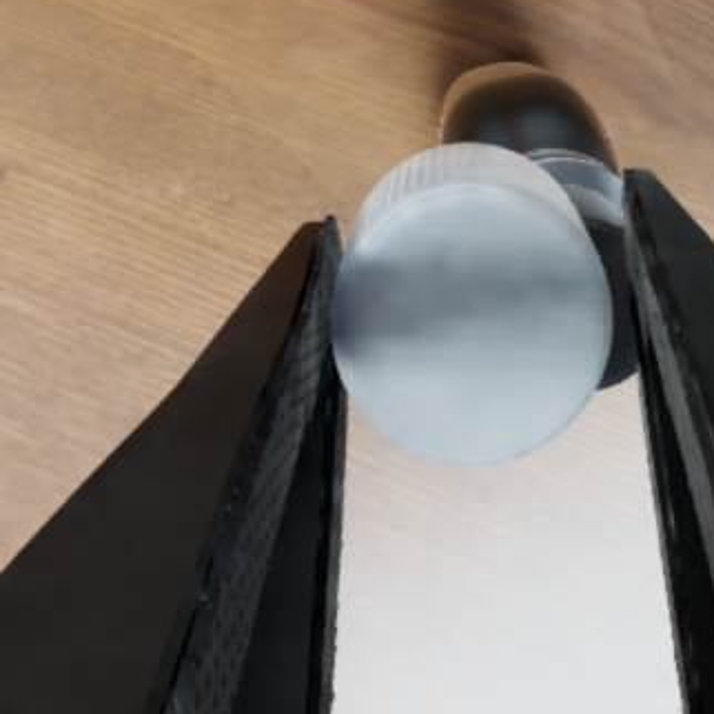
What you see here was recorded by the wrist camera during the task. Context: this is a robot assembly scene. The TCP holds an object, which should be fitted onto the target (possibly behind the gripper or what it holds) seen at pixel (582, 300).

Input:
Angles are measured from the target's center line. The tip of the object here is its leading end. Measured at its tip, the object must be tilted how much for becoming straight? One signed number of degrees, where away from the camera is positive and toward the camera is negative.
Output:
+4°
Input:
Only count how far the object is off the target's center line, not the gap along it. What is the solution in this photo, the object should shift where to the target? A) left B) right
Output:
B
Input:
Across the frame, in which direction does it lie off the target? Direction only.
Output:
left
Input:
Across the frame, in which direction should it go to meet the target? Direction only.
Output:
right
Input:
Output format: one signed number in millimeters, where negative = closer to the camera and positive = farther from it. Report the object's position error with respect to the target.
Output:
-9.8
